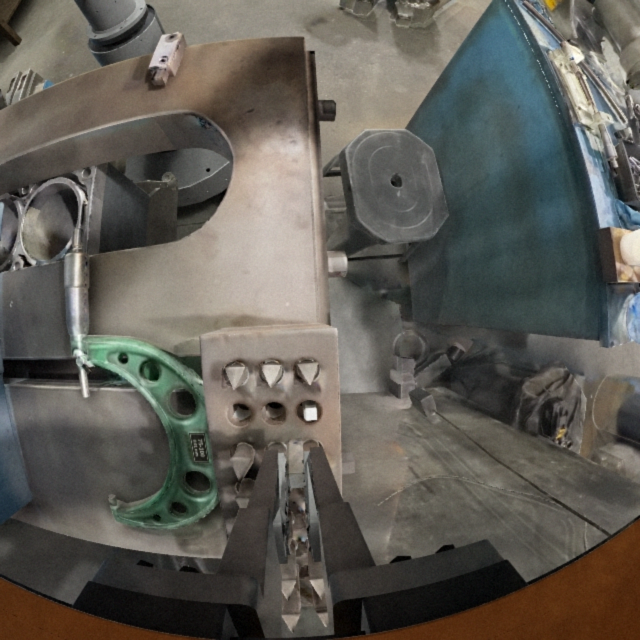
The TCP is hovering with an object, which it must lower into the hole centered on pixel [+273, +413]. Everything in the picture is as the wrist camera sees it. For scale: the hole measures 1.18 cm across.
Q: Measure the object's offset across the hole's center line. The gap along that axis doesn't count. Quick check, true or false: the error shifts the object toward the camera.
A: False
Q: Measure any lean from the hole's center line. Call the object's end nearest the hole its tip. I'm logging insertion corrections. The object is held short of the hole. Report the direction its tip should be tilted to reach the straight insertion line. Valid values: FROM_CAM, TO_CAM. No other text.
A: FROM_CAM
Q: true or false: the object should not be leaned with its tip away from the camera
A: false
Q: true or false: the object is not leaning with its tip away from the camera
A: true
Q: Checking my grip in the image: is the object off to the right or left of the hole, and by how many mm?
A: Right, 9.8 mm
